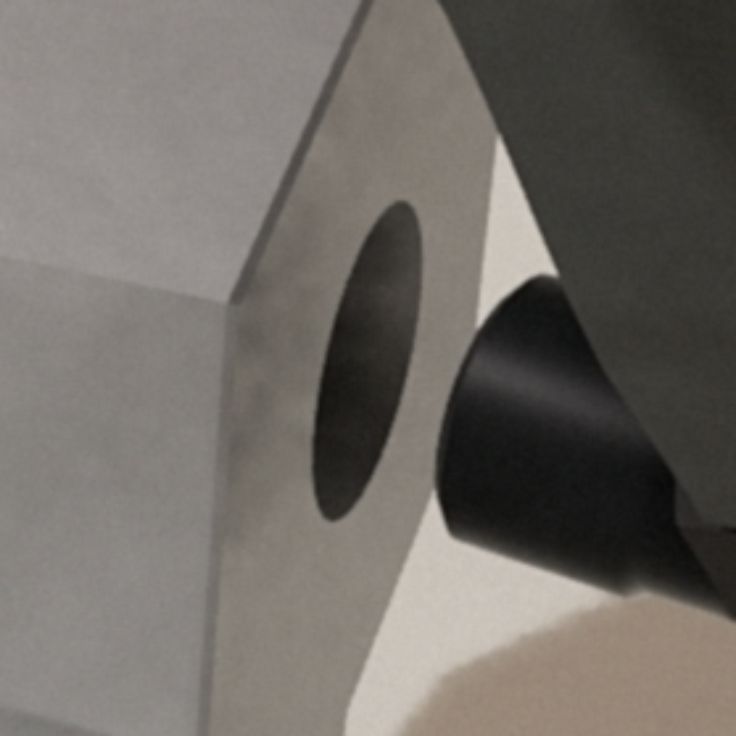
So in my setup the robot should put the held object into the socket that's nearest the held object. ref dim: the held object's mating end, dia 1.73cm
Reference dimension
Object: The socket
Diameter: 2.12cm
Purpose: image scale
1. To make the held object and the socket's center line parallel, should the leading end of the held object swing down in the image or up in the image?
down
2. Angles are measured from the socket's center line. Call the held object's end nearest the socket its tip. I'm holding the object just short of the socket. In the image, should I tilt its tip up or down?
Down
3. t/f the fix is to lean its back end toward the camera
false
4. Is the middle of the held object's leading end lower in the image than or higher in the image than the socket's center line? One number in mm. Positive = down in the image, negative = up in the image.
1.0
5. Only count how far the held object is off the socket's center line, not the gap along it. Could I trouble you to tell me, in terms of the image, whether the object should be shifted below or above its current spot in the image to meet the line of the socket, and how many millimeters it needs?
Above, 1.0 mm
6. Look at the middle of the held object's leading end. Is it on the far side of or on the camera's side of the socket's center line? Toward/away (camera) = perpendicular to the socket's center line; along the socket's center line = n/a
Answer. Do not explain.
camera's side
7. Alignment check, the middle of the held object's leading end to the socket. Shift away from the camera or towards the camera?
away
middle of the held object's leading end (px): (489, 403)
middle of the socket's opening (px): (369, 362)
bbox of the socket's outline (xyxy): [311, 200, 422, 521]
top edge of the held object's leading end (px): (533, 268)
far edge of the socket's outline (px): (408, 371)
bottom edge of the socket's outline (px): (332, 522)
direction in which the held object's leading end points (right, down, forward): [-0.79, -0.29, 0.54]
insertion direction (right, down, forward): [-0.87, -0.22, 0.45]
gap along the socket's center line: 9.2 mm
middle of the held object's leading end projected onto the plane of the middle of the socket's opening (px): (345, 372)
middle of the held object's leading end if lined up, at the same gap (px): (509, 392)
